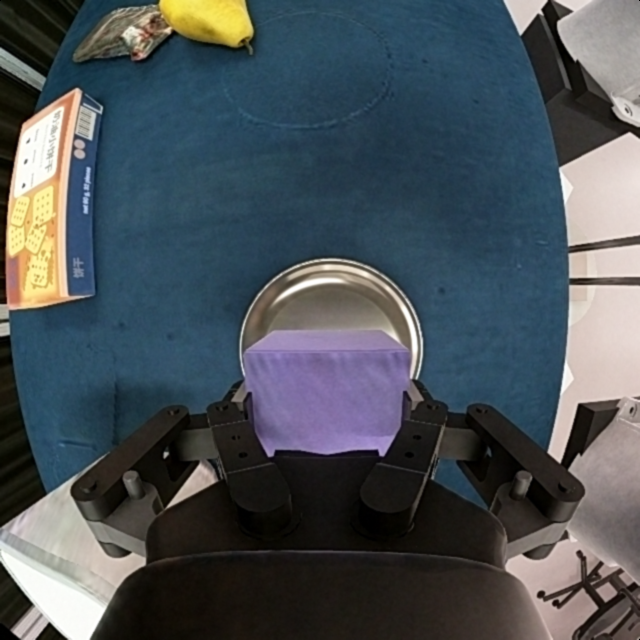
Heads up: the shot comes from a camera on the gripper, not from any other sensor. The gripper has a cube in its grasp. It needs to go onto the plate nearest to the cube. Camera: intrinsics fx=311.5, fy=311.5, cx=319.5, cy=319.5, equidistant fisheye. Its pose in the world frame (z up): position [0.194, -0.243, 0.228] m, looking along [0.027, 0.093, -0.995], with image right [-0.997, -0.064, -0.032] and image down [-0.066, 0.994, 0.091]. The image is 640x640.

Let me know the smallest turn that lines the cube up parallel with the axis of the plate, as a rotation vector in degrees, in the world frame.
[0, 0, 0]
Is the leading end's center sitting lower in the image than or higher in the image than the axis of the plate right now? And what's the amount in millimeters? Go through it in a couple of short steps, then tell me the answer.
Leading end at (328, 385), plate at (331, 357)
Gap along the axis ≈ 20.5 mm
Pushed straight on, it lands at (328, 377)
Its miss has a component of 19.8 px toward the bottom of the picture
Scale that way ≈ 1.38 px/mm
Offset = 19.8 / 1.38 = 14.3 mm
Answer: lower, 14.3 mm
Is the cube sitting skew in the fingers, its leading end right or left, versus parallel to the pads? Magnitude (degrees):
0°
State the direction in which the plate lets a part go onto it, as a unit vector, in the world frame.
[0.00, 0.00, -1.00]
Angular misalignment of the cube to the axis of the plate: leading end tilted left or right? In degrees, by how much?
0°
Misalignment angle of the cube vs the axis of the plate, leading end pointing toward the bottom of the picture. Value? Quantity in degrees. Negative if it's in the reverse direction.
0
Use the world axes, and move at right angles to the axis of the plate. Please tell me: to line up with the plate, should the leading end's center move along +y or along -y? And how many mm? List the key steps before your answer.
Move right ≈ 1.6 mm, along [-1.00, -0.06, 0.00]
Move toward the bottom of the picture ≈ -14.4 mm, along [-0.06, 1.00, 0.00]
y: 1.6 × -0.06 + -14.4 × 1.0 = -14.5 mm
Answer: -y, 14.5 mm
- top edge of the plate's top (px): (331, 278)
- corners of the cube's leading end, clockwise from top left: (272, 330), (383, 329), (379, 434), (277, 435)
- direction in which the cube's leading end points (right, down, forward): [0.02, -0.09, 1.00]
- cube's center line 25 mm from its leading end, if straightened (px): (328, 398)
